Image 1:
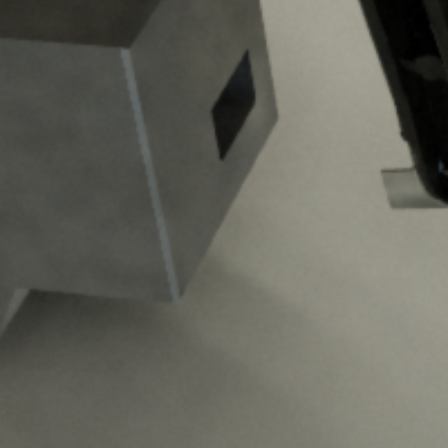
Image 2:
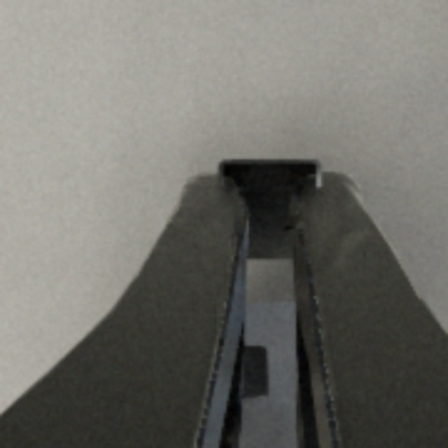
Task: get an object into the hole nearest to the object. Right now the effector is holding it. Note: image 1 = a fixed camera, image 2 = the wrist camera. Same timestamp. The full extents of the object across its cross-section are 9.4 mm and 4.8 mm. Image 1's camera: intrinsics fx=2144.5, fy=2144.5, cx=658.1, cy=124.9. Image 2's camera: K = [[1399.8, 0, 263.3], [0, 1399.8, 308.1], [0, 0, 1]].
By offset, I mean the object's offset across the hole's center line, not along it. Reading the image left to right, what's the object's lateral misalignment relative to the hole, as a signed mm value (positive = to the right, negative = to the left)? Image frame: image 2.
+7 mm

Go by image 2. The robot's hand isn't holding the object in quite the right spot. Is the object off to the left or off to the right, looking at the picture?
It's off to the right.

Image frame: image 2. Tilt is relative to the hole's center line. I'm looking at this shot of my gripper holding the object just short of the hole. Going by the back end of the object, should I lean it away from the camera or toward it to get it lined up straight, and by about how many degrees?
Away from the camera, 8°

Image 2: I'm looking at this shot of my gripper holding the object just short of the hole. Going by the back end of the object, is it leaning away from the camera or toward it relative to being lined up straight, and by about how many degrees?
Toward the camera, 8°

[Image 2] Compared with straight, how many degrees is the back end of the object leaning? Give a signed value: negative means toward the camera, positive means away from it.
-8°
